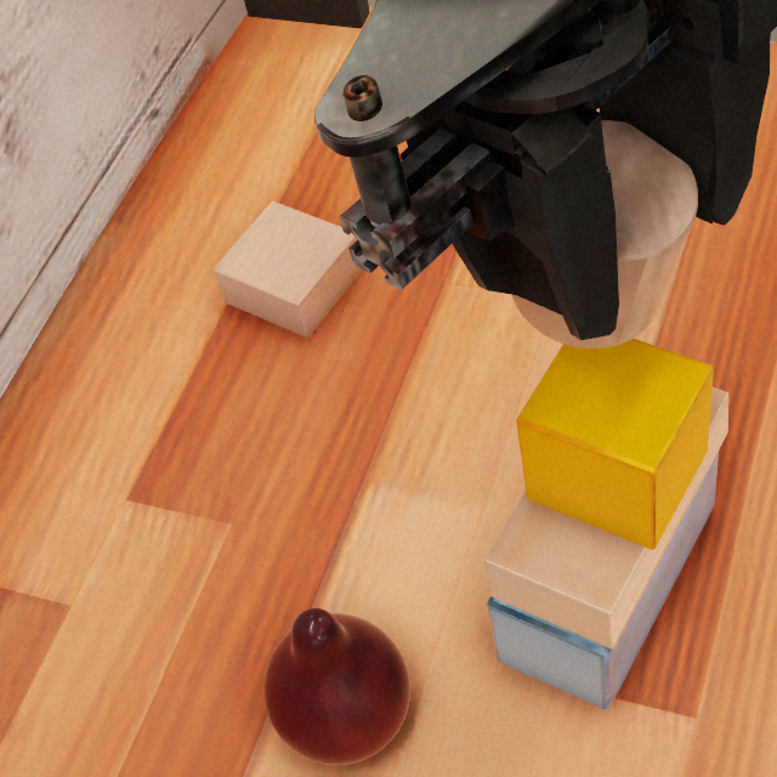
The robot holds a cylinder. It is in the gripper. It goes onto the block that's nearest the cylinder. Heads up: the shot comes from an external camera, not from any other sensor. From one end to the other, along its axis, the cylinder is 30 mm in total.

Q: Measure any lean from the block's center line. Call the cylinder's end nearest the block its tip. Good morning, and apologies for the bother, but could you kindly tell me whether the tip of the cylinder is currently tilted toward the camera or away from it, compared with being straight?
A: Away
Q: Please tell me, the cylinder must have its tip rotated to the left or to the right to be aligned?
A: To the right.
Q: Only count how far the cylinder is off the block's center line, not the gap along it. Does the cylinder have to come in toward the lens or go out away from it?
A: in
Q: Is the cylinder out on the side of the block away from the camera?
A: Yes
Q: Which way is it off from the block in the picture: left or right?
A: Left
